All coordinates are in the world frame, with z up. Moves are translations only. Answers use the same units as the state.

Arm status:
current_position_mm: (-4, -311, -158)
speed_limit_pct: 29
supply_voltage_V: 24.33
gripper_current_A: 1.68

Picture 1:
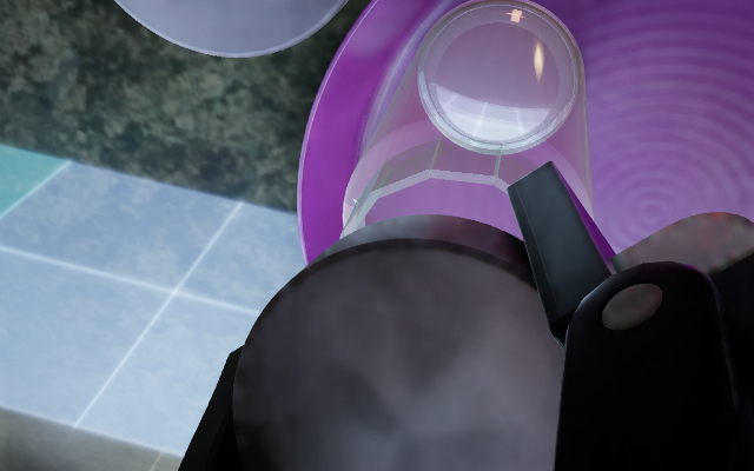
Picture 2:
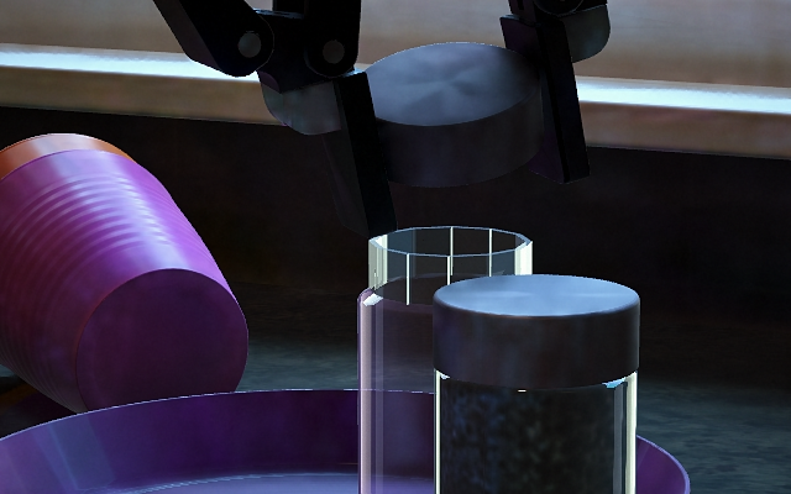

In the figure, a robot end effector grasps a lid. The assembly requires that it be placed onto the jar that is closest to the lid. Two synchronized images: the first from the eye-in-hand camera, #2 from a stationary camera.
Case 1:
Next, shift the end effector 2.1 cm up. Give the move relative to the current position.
(0, 0, 21)
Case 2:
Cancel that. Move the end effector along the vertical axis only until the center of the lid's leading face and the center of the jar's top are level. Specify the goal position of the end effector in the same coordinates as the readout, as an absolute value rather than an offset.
(-4, -311, -181)
